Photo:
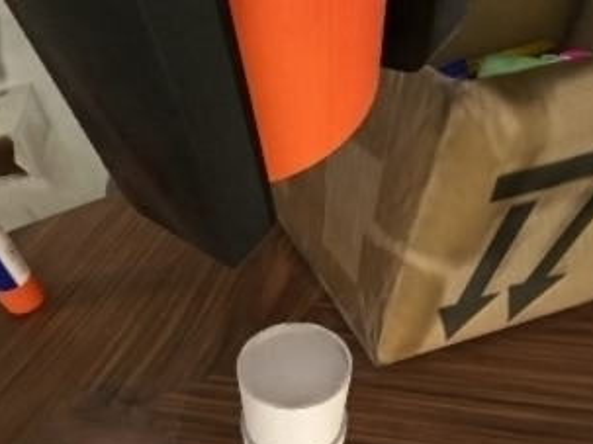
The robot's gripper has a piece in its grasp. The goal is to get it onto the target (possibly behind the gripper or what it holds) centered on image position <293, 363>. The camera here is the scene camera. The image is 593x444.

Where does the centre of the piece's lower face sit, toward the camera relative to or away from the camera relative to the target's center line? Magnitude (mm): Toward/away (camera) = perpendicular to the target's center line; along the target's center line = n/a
away, 4.3 mm
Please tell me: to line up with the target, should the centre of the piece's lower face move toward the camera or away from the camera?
toward
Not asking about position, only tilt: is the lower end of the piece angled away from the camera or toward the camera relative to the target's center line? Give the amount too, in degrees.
away, 12.9°
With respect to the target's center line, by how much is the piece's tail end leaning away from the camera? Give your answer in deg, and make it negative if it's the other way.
-12.9
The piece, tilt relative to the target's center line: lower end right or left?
right
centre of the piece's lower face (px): (260, 99)
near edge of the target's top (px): (295, 410)
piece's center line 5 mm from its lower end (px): (252, 44)
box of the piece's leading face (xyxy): [156, 18, 378, 189]
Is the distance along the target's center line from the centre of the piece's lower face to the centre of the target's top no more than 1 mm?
no
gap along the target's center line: 40.4 mm
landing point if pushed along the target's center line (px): (273, 348)
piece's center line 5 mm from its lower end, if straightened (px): (257, 38)
